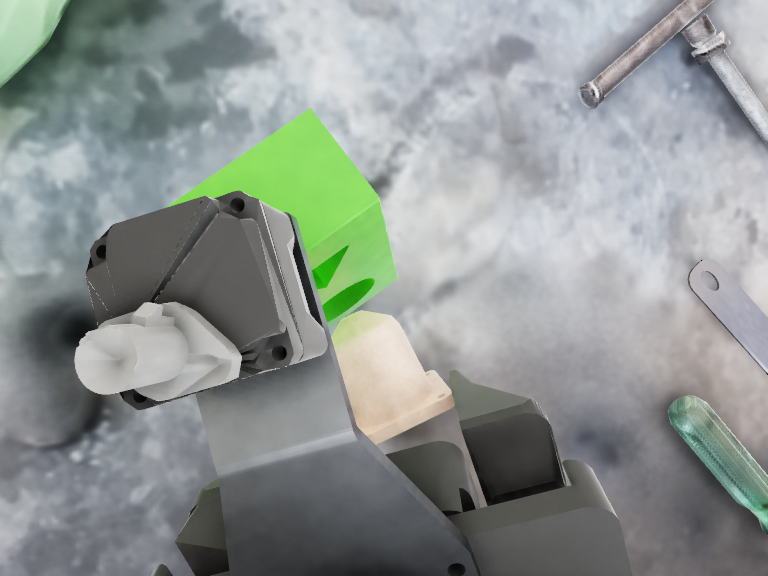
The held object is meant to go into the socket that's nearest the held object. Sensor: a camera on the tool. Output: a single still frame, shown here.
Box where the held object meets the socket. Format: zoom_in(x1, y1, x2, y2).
zoom_in(250, 170, 500, 420)
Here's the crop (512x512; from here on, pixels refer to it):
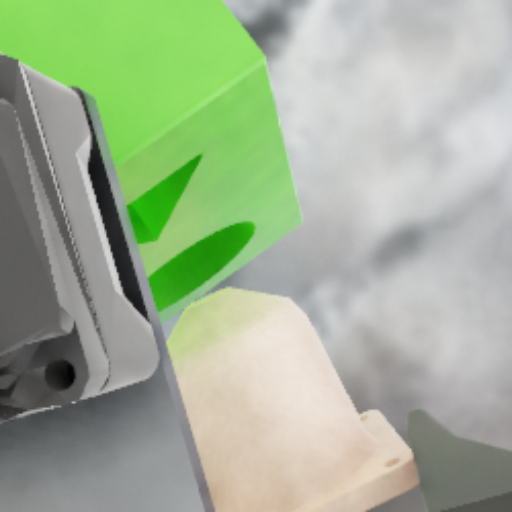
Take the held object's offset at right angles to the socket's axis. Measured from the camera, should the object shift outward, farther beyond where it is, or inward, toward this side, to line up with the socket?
Outward
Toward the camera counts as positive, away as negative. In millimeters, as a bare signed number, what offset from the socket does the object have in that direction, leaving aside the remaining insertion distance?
9
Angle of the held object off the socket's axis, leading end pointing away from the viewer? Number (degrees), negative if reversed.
-18
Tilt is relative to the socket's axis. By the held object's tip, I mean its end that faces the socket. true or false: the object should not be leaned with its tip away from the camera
false
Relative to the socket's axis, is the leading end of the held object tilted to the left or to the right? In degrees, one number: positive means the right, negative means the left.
+10
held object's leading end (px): [207, 298]
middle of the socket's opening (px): [186, 273]
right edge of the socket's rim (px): [255, 225]
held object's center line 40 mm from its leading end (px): [298, 490]
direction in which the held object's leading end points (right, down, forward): [-0.42, -0.90, -0.08]
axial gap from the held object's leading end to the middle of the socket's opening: 8 mm
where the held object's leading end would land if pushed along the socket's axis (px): [182, 263]
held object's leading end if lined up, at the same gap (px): [210, 307]
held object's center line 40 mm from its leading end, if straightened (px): [336, 479]
